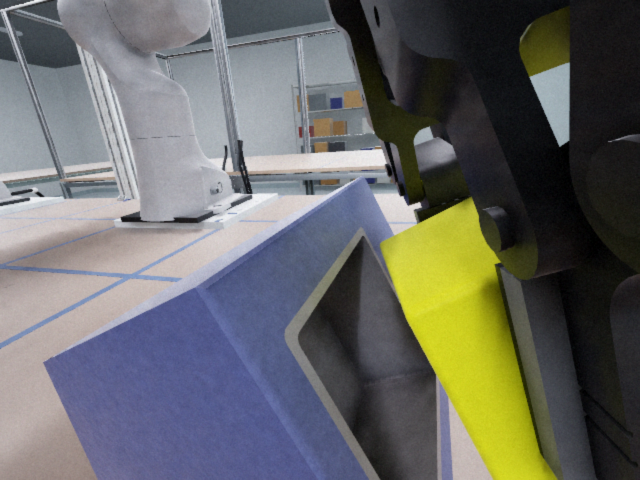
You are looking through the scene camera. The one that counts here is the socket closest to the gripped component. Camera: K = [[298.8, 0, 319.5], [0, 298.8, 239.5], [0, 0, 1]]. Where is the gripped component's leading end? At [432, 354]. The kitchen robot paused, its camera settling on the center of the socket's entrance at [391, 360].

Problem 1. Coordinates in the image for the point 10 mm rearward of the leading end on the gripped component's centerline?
[472, 338]
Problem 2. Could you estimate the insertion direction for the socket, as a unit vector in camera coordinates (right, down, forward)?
[-0.81, 0.38, 0.45]
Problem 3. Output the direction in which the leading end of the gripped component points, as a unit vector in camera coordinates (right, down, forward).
[-0.87, 0.46, 0.20]
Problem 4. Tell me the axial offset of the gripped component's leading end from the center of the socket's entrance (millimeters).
10.8
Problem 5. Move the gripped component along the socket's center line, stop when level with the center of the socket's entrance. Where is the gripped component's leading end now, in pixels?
[391, 362]
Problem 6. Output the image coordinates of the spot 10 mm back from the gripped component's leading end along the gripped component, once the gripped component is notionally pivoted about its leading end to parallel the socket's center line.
[475, 345]
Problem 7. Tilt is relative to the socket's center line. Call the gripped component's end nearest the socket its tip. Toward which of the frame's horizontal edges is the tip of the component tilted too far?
Toward the bottom edge
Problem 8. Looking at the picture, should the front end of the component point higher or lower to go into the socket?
higher
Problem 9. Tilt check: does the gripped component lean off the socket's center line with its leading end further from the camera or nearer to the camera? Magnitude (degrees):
12 degrees nearer
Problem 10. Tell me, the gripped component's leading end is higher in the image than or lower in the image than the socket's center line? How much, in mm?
0.5 mm lower
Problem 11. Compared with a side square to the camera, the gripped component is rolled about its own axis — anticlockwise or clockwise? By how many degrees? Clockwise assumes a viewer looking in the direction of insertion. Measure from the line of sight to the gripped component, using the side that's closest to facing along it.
35 degrees anticlockwise
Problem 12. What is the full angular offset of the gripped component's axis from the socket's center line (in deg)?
16
